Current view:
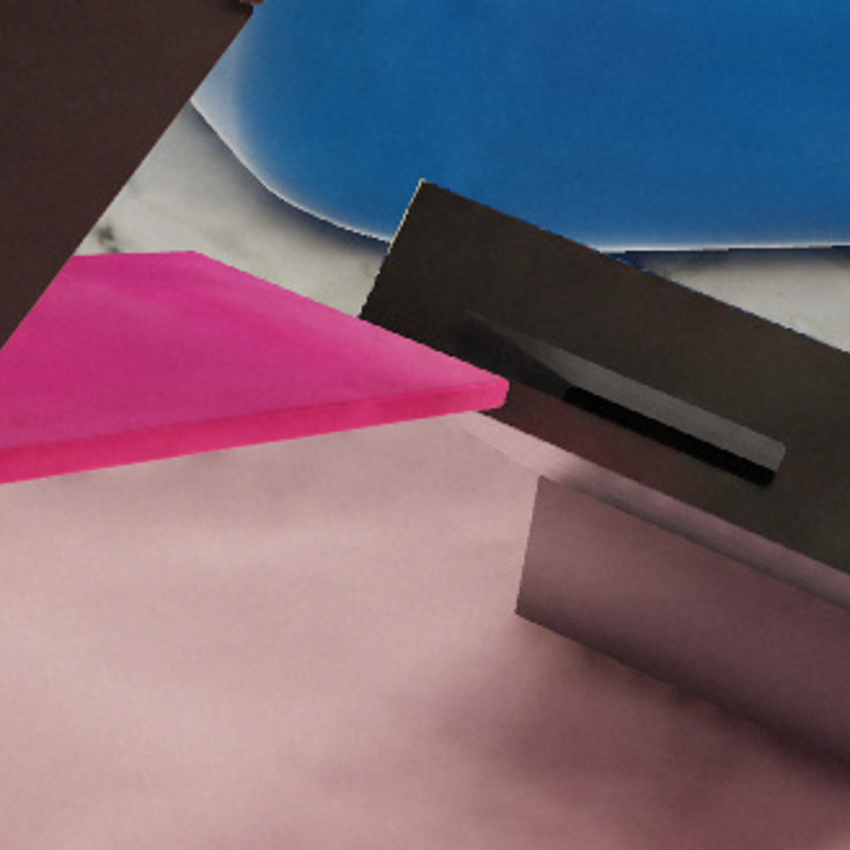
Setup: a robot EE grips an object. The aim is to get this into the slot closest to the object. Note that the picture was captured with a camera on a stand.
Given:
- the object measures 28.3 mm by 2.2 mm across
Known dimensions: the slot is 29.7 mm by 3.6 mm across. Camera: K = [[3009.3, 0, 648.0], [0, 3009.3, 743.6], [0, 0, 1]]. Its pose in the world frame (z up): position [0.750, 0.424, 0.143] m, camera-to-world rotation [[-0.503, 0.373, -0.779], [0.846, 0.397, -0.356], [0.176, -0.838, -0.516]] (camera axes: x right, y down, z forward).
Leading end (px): (347, 327)
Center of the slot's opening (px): (611, 396)
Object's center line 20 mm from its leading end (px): (212, 339)
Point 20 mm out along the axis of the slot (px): (514, 327)
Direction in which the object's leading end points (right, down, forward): [0.37, -0.17, 0.91]
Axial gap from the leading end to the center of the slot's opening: 12.5 mm
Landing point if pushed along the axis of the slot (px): (414, 369)
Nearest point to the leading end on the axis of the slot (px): (552, 354)
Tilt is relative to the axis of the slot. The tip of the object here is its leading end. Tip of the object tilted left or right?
Right
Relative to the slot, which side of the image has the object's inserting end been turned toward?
Right
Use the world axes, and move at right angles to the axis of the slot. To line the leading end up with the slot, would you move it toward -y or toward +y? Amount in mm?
16.4 mm +y
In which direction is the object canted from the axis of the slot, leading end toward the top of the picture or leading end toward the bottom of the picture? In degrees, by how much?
17.3° up
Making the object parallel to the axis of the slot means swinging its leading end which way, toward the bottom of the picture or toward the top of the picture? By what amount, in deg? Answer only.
17.3° down
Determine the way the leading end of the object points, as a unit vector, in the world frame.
[-0.96, -0.08, -0.27]
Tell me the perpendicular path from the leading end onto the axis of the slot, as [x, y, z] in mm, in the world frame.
[-2.2, 16.4, 3.4]
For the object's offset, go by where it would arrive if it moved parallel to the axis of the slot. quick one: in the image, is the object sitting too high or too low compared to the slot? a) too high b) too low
a
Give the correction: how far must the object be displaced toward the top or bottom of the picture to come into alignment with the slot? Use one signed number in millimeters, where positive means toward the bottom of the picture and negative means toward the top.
+3.6 mm
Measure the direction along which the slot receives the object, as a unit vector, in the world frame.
[-0.84, 0.00, -0.54]
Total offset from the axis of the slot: 16.9 mm
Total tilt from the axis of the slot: 17.7°
